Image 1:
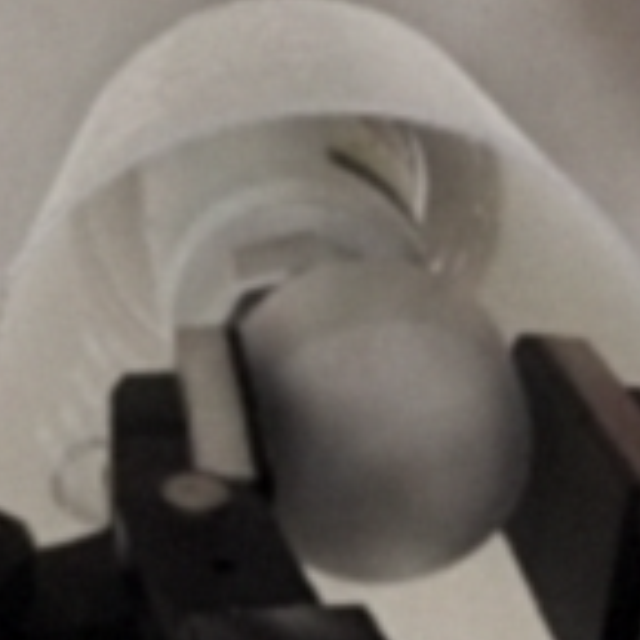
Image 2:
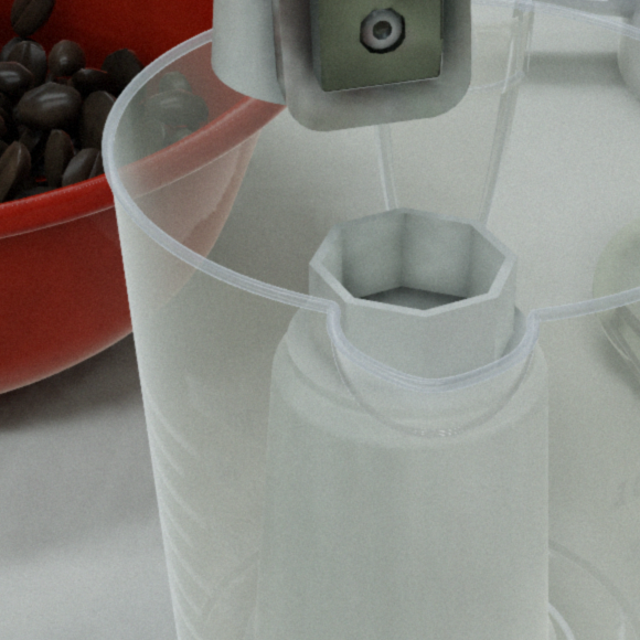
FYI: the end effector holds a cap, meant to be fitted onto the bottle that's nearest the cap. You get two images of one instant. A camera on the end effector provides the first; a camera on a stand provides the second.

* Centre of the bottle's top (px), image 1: x=301, y=359
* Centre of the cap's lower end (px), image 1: x=363, y=403
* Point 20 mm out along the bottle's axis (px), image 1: x=311, y=437
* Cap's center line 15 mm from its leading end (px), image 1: x=388, y=465
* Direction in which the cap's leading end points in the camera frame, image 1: [0.01, -0.35, 0.94]
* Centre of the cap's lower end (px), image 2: x=344, y=51
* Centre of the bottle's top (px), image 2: x=413, y=260
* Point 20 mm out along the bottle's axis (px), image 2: x=418, y=119
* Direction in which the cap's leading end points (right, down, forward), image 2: [0.05, 0.85, 0.53]
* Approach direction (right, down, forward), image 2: [-0.02, 0.82, 0.58]
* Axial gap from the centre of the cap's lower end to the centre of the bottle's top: 27.5 mm
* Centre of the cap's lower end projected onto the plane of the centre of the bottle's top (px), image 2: x=342, y=247
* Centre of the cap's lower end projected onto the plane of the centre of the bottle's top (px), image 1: x=341, y=298
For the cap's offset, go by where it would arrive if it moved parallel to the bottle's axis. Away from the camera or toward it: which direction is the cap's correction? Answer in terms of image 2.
Toward the camera.
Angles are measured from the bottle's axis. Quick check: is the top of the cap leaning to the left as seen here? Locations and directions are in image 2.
Yes.
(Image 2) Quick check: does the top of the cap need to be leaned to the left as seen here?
No.
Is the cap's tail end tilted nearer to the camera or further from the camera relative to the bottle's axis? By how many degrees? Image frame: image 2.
Further, 3.0 degrees
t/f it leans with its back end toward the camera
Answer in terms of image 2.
false
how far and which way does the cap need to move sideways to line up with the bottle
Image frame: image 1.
6.1 mm left
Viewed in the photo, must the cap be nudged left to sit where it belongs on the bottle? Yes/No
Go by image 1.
Yes
